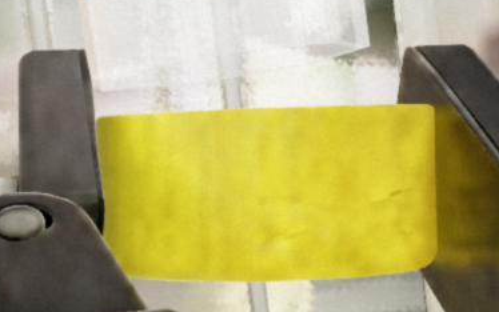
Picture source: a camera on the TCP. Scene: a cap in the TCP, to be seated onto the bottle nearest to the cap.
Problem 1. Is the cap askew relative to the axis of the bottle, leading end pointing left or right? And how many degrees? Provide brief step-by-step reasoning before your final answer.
Leading end at (262, 111)
10 mm back along its center line: (265, 208)
If it were straight, that would be at (274, 205)
The difference has a component of 9.5 px left
At about 9.77 px/mm, that's 9.5 / 9.77 = 1.0 mm
Its back end leans asin(1.0 / 10) = 6° that way, so its leading end points right
=> right, 6°
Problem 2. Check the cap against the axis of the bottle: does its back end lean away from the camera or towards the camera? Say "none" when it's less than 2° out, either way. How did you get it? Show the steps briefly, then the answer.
Leading end at (262, 111)
10 mm back along its center line: (265, 208)
If it were straight, that would be at (274, 205)
The difference has a component of 2.6 px towards the camera
At about 1.81 px/mm, that's 2.6 / 1.81 = 1.4 mm
Its back end leans asin(1.4 / 10) = 8° that way, so its leading end points away from the camera
=> towards
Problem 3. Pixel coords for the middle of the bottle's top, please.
(226, 66)
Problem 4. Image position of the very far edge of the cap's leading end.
(259, 114)
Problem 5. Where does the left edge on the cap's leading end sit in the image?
(95, 117)
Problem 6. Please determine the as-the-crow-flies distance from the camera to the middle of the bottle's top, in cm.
15.9 cm
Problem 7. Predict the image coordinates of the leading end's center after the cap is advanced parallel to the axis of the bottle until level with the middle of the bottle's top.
(255, 62)
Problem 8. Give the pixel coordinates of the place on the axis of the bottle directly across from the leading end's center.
(233, 115)
